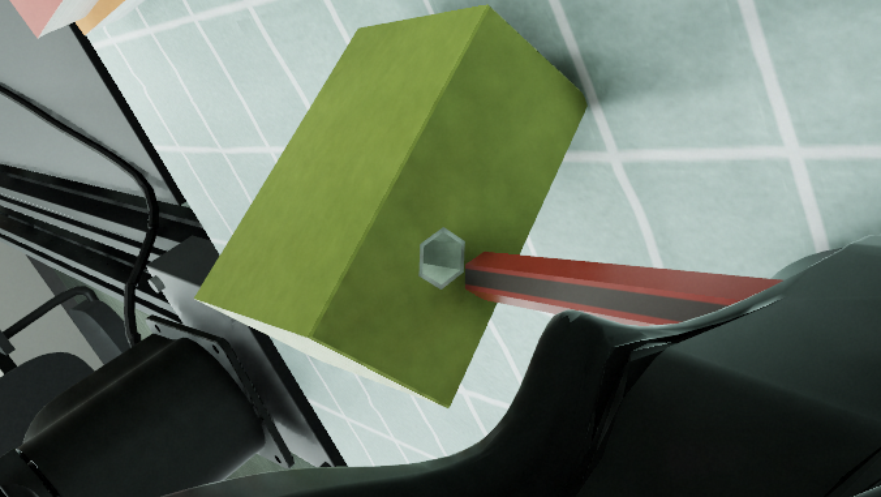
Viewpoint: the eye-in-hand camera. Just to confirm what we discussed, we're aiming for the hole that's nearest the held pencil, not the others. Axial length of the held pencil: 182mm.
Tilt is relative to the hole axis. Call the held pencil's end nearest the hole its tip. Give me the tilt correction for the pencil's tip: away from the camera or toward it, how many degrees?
Toward the camera, 12°
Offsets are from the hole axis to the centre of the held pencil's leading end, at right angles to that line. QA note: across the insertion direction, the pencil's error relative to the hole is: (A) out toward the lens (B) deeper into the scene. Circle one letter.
B
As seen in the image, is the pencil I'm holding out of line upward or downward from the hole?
downward
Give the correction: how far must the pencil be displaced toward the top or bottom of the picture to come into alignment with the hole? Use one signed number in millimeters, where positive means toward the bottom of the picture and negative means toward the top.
-1.6 mm
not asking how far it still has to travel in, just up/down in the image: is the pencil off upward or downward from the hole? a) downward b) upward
a
